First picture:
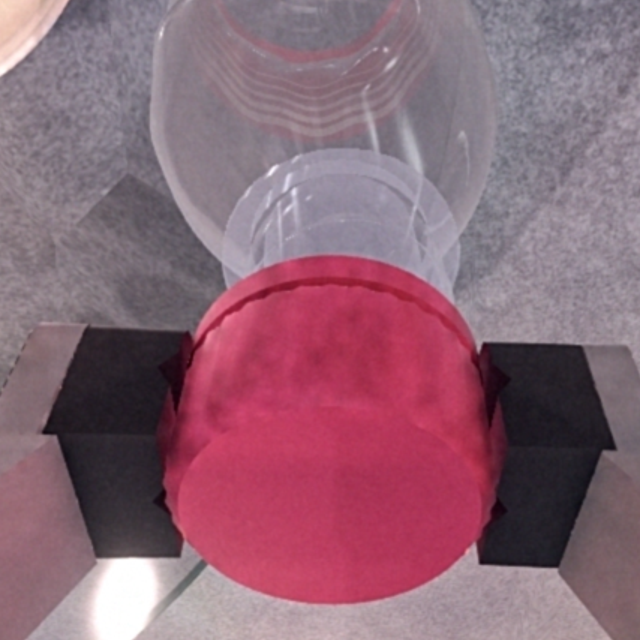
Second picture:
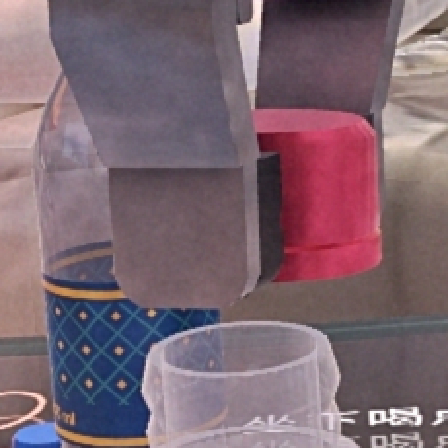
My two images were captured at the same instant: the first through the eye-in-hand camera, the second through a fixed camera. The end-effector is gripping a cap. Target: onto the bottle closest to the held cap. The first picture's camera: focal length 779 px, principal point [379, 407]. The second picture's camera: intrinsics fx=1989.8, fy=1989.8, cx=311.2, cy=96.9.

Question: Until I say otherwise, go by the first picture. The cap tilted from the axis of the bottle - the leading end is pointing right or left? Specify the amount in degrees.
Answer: 4° right
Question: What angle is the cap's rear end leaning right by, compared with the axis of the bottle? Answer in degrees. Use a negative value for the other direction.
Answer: -4
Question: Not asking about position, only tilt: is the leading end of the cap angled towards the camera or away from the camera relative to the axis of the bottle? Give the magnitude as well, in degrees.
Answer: 2° away
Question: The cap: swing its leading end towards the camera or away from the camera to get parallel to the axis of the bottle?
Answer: Towards
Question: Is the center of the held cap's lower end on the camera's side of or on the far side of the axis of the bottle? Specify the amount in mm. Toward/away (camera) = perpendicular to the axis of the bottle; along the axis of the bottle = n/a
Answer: 4.4 mm to the camera's side
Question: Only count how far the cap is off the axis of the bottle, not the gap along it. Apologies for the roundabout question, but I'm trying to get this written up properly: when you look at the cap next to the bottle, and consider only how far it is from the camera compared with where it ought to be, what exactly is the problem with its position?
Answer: It's too close to the camera
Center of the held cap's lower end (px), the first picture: [335, 380]
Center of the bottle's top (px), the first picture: [351, 342]
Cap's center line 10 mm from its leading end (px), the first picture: [333, 445]
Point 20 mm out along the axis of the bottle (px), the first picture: [364, 460]
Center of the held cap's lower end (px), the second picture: [267, 260]
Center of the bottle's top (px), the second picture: [238, 348]
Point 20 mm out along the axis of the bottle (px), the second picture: [228, 206]
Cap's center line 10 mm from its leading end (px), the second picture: [266, 188]
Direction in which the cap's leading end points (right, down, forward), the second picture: [0.02, 0.99, 0.11]
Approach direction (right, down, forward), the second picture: [0.06, 0.98, 0.18]
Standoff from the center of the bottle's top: 11.8 mm
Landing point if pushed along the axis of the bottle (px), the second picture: [273, 343]
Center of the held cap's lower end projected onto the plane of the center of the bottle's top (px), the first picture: [330, 314]
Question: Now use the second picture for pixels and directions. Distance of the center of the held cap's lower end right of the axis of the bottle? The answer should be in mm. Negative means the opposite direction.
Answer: 4.8
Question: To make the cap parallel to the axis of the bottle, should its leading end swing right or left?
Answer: Right
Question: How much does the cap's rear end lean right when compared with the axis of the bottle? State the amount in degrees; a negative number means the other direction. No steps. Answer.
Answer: 3
